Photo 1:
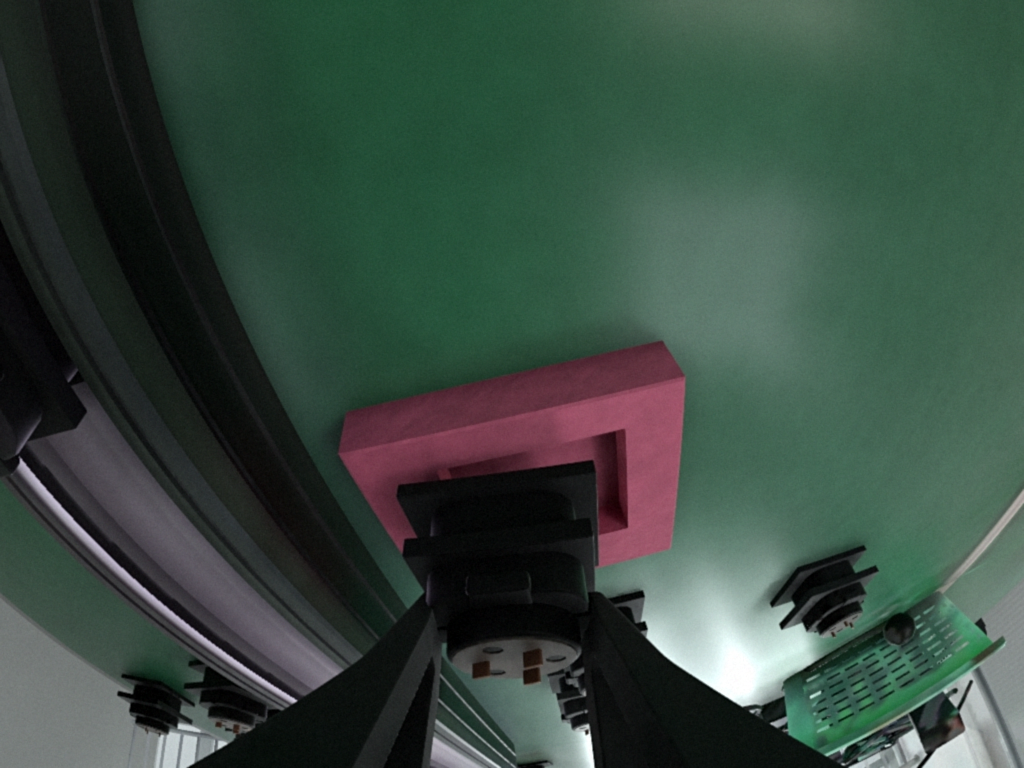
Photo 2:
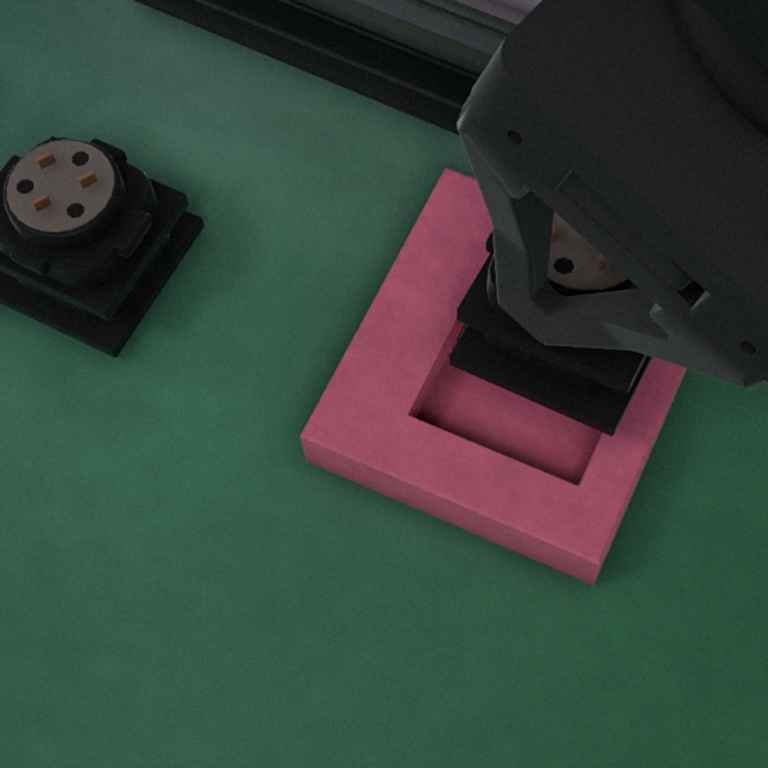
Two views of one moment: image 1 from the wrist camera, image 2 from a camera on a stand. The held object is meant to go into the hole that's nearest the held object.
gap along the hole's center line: 8.0 mm
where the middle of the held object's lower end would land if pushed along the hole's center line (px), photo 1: (504, 500)

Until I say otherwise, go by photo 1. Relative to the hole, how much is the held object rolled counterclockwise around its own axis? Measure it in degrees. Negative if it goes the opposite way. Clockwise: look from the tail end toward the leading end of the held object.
-2.2
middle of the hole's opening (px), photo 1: (543, 504)
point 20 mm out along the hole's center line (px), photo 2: (534, 329)
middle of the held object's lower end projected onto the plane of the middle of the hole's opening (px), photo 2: (566, 342)
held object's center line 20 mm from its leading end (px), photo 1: (511, 596)

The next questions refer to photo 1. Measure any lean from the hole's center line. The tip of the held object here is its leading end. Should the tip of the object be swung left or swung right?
It should be swung left.

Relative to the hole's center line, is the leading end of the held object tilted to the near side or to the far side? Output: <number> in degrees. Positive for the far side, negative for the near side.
-0.4
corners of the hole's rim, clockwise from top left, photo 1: (436, 470), (625, 428), (628, 528), (478, 561)
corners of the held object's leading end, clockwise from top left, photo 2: (529, 225), (687, 290), (612, 437), (447, 364)
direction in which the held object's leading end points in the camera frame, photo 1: [-0.05, -0.63, 0.78]
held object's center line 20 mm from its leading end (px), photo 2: (577, 279)

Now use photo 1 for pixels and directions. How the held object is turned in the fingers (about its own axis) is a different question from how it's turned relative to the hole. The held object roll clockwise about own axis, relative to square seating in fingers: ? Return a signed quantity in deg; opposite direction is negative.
-9.4
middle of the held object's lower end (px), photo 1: (507, 525)
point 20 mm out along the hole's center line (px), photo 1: (557, 567)
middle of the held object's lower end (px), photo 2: (569, 327)

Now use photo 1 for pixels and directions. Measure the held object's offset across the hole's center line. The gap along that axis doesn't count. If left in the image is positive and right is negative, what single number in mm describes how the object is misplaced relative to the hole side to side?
+10.0 mm

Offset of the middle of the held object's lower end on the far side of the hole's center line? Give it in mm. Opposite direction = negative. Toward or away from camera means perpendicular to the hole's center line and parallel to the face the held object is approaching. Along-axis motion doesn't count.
-4.5
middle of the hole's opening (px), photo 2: (530, 368)
